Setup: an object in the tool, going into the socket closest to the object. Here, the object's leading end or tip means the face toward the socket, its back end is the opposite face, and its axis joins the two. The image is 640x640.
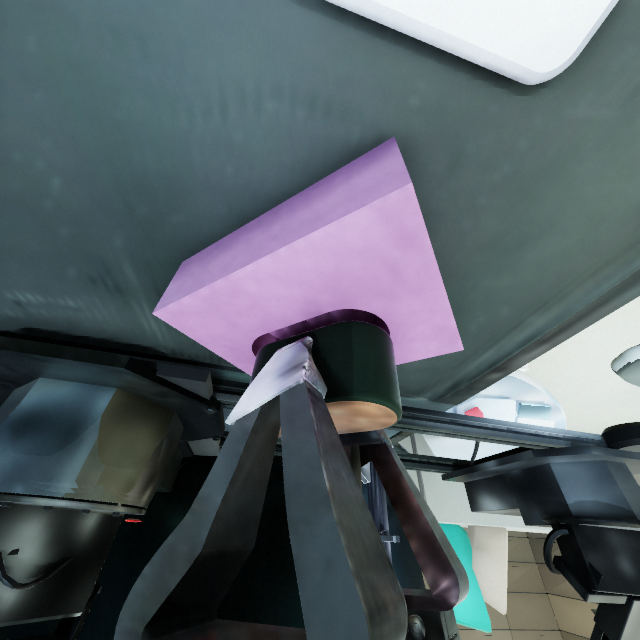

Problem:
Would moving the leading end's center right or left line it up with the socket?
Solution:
left
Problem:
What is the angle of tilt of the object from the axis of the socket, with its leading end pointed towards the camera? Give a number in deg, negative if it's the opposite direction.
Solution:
+0.4
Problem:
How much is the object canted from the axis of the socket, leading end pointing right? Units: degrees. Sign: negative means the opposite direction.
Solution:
+0.7
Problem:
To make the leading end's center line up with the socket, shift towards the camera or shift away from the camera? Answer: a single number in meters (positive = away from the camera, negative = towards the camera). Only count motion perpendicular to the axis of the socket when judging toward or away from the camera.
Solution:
-0.0021
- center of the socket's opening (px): (317,345)
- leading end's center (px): (321,352)
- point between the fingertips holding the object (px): (328,365)
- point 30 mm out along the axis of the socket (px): (313,406)
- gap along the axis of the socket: 0.0022 m
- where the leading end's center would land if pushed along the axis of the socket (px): (321,348)
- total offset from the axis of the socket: 0.0030 m
